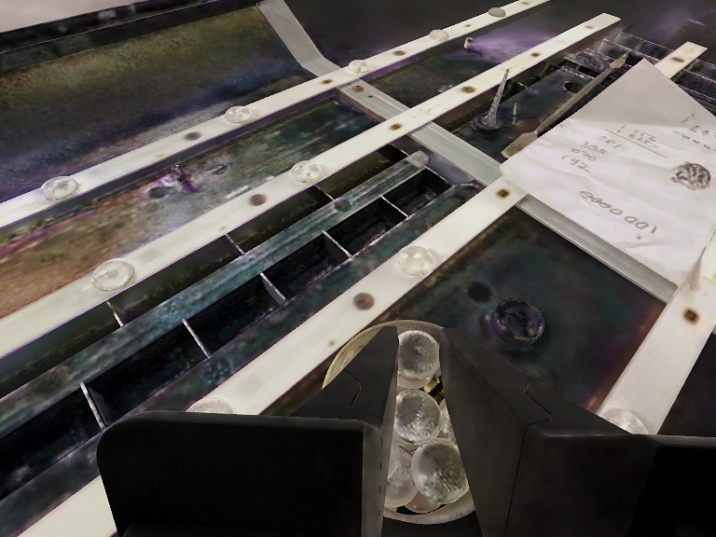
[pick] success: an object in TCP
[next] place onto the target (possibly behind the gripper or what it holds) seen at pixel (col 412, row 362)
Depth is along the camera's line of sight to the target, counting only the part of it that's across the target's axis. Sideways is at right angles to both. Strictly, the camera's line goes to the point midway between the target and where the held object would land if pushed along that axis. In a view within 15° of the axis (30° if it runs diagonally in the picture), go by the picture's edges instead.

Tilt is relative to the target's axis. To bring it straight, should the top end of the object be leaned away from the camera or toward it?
Lean it 6 degrees away from the camera.
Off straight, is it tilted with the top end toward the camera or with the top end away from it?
Top toward
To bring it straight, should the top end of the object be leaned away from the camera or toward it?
Lean it 6 degrees away from the camera.
